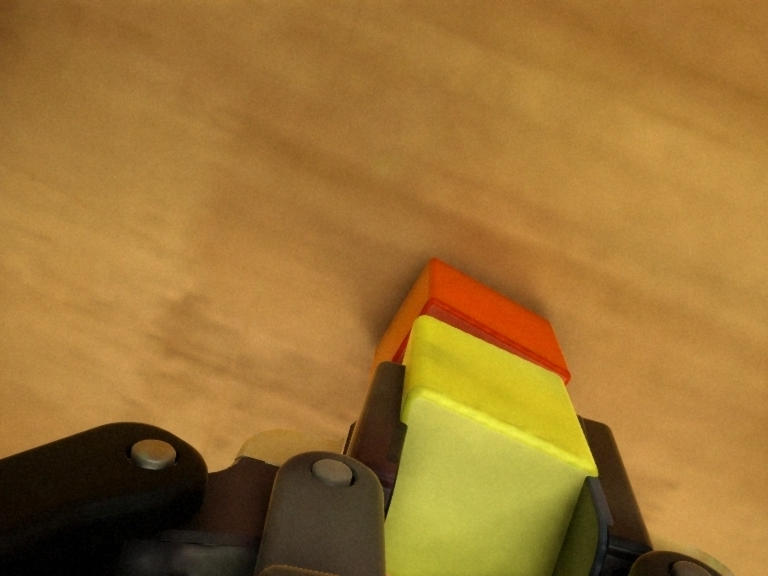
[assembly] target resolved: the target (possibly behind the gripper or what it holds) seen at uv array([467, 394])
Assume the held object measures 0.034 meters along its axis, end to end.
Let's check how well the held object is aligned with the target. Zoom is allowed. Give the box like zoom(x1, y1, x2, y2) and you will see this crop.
zoom(210, 106, 680, 576)
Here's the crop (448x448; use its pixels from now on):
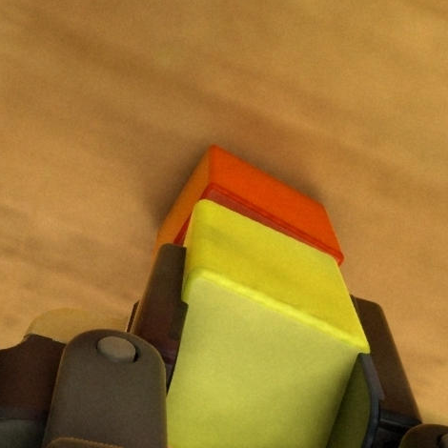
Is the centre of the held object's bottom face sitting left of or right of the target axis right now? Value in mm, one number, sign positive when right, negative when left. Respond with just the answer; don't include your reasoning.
0.0
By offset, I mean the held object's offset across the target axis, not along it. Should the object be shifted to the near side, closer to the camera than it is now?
No
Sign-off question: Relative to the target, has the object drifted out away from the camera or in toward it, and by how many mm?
In toward the camera, 3.7 mm
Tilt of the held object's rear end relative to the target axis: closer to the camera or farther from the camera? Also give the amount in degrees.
1° closer
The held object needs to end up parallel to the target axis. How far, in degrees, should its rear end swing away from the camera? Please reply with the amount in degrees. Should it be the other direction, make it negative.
1
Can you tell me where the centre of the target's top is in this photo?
[245, 274]
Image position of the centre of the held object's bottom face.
[246, 296]
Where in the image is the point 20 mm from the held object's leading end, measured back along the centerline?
[250, 348]
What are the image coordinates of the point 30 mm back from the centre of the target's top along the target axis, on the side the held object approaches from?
[251, 346]
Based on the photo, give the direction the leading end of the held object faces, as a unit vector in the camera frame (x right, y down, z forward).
[0.07, -0.27, 0.96]
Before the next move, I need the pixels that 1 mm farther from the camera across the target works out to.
4.4
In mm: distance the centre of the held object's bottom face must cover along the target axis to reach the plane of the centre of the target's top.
18.0 mm
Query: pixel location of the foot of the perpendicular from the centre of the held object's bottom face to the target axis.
[248, 314]
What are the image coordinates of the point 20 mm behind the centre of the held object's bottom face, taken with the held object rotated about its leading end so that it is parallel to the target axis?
[251, 350]
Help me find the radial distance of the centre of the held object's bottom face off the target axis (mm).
3.7
